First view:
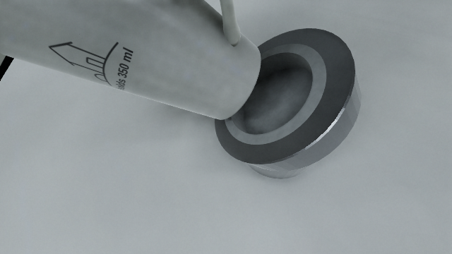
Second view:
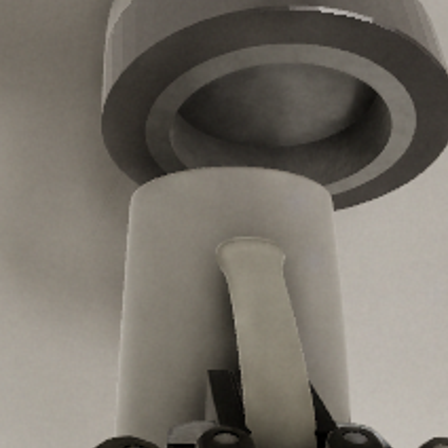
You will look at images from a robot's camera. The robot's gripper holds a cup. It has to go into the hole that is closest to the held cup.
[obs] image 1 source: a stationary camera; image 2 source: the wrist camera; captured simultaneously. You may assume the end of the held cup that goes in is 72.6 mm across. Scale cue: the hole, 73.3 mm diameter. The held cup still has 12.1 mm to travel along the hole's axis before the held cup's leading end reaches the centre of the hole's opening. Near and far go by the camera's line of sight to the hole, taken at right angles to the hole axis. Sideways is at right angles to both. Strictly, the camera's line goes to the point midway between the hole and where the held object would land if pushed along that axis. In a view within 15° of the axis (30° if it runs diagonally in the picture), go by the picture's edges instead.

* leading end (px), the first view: [232, 83]
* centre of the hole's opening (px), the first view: [263, 92]
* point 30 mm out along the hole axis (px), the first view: [241, 70]
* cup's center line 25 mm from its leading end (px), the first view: [208, 70]
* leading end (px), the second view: [231, 200]
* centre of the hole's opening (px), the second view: [281, 136]
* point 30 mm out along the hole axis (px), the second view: [290, 215]
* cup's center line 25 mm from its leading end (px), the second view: [232, 270]
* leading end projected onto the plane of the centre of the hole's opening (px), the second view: [229, 172]
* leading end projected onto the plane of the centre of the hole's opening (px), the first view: [241, 90]
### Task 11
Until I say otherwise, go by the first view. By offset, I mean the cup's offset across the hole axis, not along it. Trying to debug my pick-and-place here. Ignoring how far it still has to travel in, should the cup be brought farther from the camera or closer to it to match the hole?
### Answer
Closer
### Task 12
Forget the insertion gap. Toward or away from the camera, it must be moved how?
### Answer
Toward the camera
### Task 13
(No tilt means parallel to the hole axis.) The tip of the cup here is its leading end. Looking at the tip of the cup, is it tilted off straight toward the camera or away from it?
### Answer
Toward
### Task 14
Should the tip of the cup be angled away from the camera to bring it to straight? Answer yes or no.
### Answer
yes
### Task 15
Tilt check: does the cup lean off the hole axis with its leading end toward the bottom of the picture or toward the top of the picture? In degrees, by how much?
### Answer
10° up
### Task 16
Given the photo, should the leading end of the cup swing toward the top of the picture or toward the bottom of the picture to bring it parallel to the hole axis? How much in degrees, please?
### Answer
10° down
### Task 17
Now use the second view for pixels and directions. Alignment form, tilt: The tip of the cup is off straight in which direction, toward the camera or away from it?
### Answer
The tip is off straight by 12° toward the camera.
